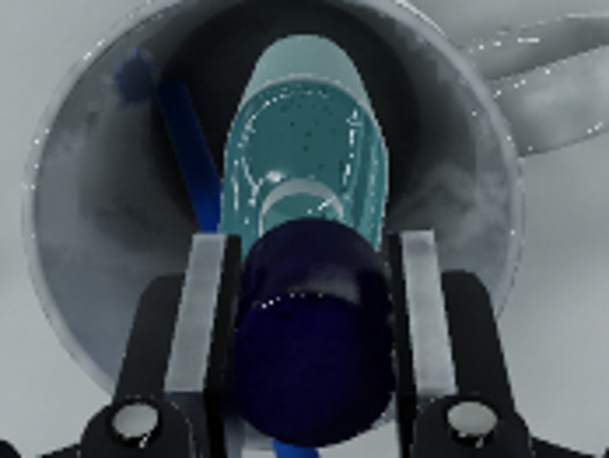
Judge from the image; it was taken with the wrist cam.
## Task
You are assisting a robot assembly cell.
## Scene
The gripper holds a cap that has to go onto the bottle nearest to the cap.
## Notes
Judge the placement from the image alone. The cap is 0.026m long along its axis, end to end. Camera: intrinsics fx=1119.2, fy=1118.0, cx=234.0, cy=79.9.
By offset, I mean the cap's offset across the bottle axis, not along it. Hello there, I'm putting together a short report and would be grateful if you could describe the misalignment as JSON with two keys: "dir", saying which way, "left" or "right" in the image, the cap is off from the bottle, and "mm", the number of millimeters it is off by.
{"dir": "right", "mm": 2}

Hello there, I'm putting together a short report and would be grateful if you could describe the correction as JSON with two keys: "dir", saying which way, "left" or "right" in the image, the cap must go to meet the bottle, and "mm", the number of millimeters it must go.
{"dir": "left", "mm": 2}

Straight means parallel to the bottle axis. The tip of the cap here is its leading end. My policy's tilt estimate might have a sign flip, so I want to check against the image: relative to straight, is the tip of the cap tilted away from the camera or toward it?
The tip is tilted toward the camera.

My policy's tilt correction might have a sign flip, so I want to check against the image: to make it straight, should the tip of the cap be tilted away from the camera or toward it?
The tip should be tilted away from the camera.

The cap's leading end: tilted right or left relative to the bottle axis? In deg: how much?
Right, 1°

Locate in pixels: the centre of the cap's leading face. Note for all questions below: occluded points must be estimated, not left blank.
(312, 284)

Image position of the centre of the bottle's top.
(304, 220)

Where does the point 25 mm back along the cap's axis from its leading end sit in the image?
(309, 368)

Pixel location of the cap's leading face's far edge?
(311, 350)

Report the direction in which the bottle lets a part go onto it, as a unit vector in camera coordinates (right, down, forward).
[0.07, -0.15, 0.99]

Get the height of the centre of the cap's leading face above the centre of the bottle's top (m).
0.034 m

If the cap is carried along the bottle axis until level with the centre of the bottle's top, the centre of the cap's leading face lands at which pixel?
(313, 222)

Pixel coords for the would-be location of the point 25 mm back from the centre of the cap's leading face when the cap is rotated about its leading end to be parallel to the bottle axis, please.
(312, 347)

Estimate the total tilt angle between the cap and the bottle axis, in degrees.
7°
